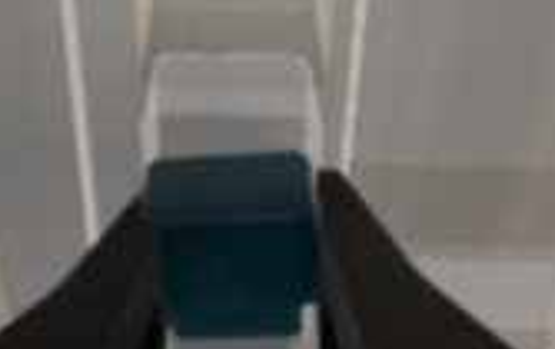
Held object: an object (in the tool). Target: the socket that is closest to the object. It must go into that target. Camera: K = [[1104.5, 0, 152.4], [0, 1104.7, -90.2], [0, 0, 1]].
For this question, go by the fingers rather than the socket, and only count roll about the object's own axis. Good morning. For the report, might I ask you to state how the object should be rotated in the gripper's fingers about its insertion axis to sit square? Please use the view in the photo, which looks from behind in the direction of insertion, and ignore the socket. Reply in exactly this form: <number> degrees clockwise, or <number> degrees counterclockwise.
5 degrees clockwise
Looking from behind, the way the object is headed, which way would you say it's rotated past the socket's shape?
Counterclockwise.
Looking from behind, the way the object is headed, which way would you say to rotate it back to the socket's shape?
Clockwise.
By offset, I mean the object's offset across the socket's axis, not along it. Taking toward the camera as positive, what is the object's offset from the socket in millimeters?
-2.0 mm
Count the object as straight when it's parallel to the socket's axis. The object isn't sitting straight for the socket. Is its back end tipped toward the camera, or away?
Away
